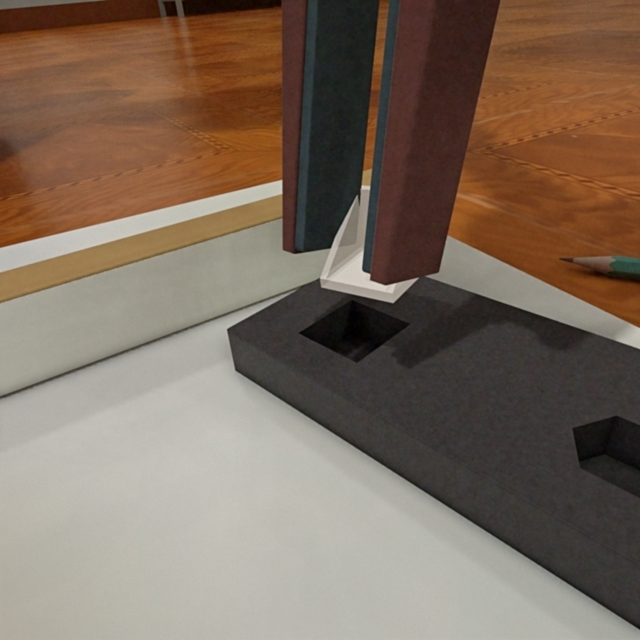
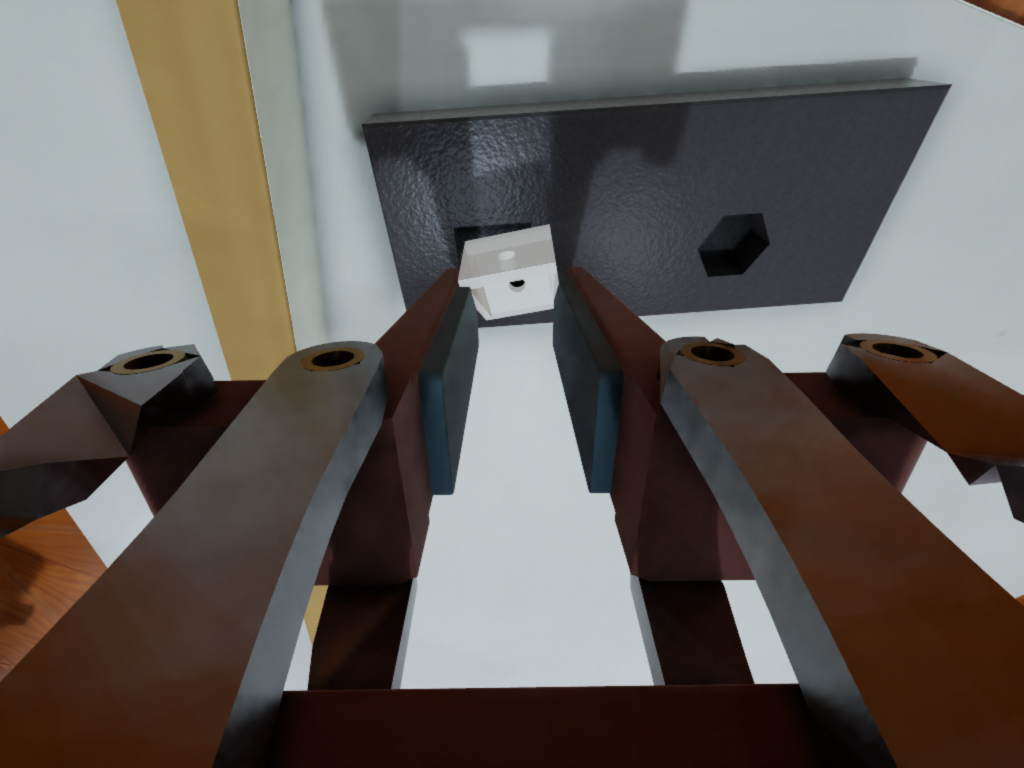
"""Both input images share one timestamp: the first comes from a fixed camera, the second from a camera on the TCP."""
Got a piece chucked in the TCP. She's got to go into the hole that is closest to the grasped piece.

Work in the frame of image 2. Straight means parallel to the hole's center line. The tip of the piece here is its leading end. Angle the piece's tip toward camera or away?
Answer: away
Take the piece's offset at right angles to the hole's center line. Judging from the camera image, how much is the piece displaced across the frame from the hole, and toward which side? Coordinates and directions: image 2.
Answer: 5.3 mm toward the right
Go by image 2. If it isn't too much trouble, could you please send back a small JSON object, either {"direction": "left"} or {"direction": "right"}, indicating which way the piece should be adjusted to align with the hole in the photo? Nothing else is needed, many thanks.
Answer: {"direction": "left"}
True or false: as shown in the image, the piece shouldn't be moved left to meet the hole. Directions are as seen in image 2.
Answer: False
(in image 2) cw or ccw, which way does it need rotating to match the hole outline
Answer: cw
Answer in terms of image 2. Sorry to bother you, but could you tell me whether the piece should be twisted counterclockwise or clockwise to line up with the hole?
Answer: Clockwise
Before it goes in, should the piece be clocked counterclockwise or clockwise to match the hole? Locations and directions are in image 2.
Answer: clockwise
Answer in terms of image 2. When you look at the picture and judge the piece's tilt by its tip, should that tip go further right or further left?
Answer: The tip should go further left.
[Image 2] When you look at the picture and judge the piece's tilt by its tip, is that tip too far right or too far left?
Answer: The tip is too far right.
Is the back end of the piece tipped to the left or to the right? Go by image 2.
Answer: left
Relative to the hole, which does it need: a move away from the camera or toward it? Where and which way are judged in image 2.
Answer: away
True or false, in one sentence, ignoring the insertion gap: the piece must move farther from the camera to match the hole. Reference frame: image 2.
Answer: True, it must move farther from the camera.
